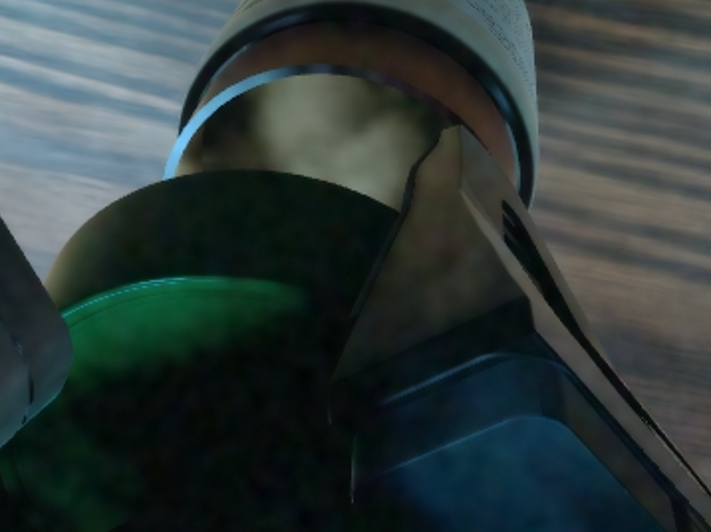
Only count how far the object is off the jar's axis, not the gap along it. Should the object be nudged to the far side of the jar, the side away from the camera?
No
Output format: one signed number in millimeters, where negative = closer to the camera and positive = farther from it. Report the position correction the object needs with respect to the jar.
-6.5
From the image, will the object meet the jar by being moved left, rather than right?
No
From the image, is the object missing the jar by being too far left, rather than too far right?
Yes
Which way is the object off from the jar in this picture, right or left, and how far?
Left, 3.4 mm
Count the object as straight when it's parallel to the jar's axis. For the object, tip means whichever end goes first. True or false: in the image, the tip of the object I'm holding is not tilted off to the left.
False
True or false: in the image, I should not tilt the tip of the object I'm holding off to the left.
True
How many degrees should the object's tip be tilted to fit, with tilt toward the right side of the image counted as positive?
4.9°
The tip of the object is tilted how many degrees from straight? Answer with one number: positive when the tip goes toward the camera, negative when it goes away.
+4.4°
